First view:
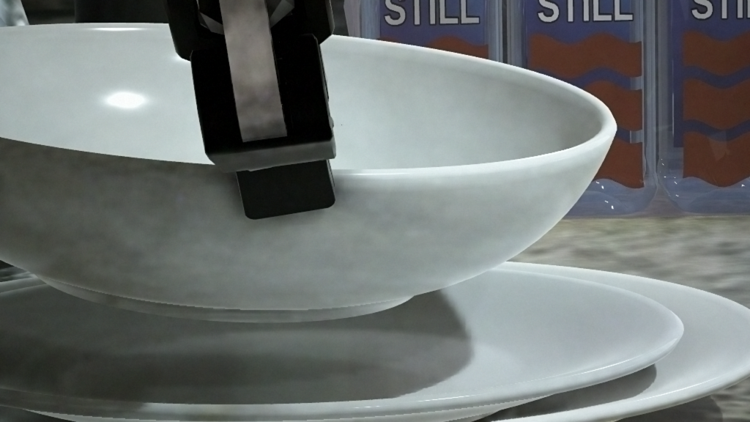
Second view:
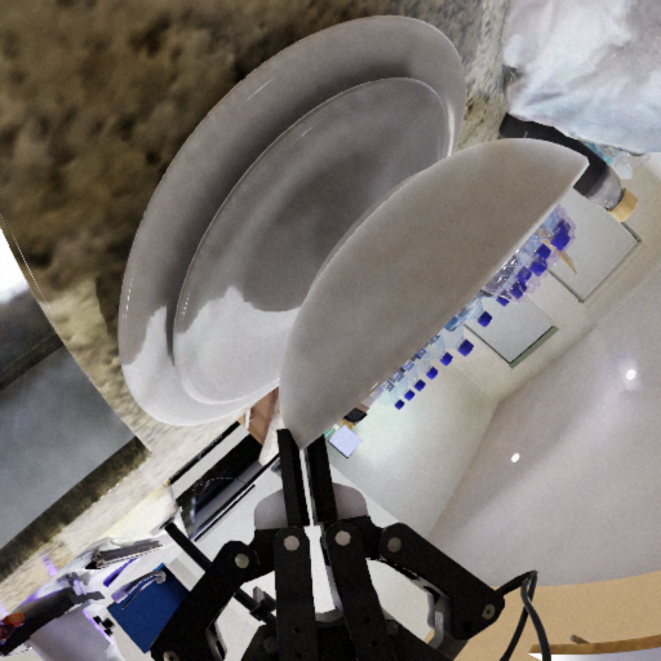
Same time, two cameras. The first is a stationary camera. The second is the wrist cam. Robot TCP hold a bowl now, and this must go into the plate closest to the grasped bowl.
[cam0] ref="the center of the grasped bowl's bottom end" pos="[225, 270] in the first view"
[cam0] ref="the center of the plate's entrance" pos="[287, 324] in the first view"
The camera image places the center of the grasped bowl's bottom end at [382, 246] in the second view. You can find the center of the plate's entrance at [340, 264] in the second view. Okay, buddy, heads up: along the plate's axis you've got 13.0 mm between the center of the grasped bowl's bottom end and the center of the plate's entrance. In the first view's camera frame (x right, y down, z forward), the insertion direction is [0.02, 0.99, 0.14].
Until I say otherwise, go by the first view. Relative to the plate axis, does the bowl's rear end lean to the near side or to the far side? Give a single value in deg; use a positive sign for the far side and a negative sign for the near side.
-5
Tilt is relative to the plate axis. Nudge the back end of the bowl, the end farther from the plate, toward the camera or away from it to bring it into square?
Away from it
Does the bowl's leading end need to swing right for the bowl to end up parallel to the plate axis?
Yes
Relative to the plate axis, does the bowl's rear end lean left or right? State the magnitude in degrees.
Right, 5 degrees
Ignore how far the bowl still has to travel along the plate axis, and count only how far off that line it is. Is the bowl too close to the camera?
No.
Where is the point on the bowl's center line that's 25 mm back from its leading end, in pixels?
[230, 182]
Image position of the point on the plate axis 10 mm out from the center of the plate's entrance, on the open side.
[286, 288]
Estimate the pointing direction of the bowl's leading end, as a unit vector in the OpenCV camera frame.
[-0.07, 0.97, 0.22]
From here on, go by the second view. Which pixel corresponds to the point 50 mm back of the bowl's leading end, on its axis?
[447, 310]
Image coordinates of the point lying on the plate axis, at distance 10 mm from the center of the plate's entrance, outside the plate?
[354, 275]
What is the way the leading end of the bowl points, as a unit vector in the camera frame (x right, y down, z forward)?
[-0.66, -0.72, 0.20]
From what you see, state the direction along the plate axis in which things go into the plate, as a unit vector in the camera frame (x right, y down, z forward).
[-0.74, -0.63, 0.22]
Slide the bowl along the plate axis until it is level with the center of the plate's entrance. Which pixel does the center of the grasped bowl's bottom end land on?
[364, 233]
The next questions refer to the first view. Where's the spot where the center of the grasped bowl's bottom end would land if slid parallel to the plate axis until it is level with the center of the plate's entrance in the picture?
[227, 316]
